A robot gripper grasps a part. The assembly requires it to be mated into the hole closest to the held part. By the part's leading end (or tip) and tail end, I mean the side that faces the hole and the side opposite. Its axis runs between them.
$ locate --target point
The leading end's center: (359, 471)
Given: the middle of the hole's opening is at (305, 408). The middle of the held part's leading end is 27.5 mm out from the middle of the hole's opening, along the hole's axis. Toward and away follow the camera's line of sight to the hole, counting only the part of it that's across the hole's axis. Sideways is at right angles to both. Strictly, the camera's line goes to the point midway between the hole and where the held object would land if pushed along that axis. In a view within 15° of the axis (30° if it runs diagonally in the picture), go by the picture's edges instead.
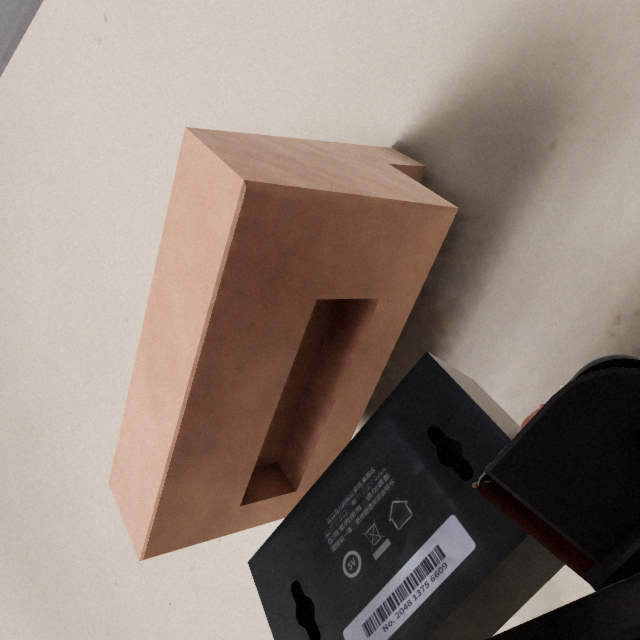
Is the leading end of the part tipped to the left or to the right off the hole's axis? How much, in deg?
Right, 5.6°

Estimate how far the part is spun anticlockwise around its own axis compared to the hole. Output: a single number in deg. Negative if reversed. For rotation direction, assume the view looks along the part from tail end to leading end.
-22.4

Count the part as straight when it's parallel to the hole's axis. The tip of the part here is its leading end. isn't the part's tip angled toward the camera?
no

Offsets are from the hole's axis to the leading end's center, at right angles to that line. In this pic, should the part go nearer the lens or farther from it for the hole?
Nearer

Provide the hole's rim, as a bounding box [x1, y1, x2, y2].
[239, 298, 379, 506]

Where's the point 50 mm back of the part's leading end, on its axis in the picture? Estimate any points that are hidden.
(455, 629)

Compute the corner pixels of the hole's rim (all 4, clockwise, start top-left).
(316, 299), (379, 298), (296, 491), (239, 506)

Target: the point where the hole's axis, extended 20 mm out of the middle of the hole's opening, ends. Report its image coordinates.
(339, 453)

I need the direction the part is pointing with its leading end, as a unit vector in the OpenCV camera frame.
[-0.38, -0.51, 0.77]

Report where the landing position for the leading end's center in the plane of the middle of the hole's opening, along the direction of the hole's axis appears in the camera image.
(310, 409)

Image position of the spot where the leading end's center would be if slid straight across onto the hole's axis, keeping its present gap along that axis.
(353, 471)
